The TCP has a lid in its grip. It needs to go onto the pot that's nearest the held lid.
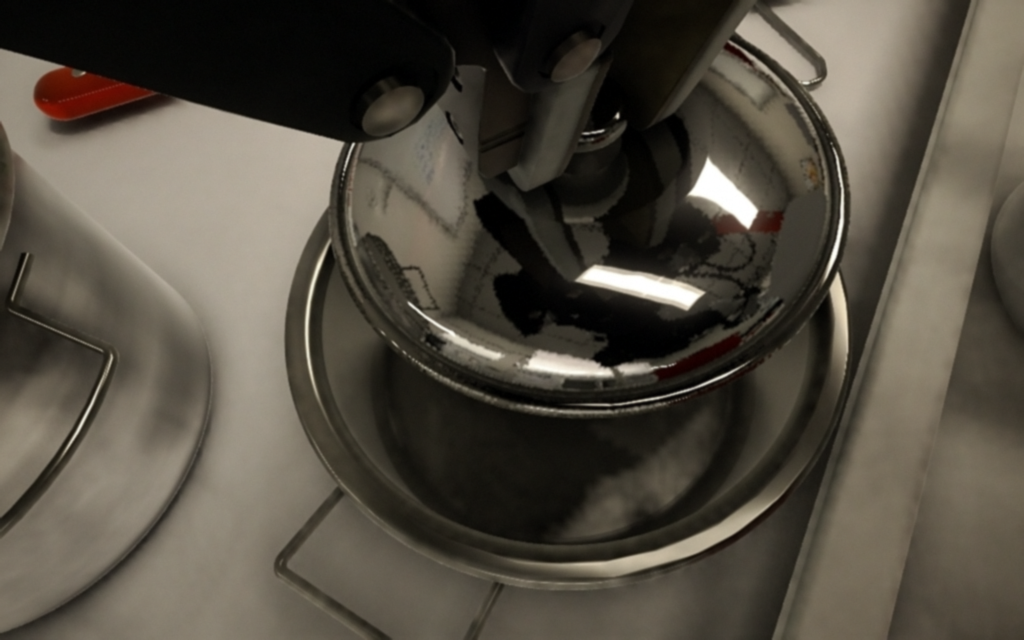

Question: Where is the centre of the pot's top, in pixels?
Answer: (557, 283)
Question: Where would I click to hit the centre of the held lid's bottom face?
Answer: (578, 178)
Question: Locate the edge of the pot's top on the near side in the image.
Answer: (549, 590)
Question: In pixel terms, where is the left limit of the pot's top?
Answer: (288, 280)
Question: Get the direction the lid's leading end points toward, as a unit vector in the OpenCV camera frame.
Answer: [0.09, 0.45, 0.89]
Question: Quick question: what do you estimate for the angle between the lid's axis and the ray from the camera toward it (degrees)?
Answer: 40
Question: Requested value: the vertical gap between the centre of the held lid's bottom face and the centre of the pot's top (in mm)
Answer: 2.6
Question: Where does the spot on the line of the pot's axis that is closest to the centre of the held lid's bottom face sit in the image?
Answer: (557, 276)
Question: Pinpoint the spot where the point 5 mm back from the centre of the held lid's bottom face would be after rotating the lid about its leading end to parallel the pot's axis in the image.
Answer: (578, 159)
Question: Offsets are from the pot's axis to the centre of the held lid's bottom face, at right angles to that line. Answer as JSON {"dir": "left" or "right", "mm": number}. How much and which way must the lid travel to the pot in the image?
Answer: {"dir": "left", "mm": 3.5}
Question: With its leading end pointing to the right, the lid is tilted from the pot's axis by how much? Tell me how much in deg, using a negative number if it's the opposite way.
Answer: 1
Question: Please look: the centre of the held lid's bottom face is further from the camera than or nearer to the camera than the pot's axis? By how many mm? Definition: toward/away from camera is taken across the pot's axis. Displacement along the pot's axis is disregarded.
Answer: 21.9 mm further
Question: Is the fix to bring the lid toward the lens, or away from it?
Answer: Toward the lens, 21.9 mm.
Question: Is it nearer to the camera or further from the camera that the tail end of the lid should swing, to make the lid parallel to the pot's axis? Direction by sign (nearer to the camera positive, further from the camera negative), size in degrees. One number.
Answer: -1
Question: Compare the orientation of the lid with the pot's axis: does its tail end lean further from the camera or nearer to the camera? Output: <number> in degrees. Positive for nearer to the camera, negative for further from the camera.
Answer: 1
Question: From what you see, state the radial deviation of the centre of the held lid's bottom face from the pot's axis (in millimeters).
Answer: 22.2
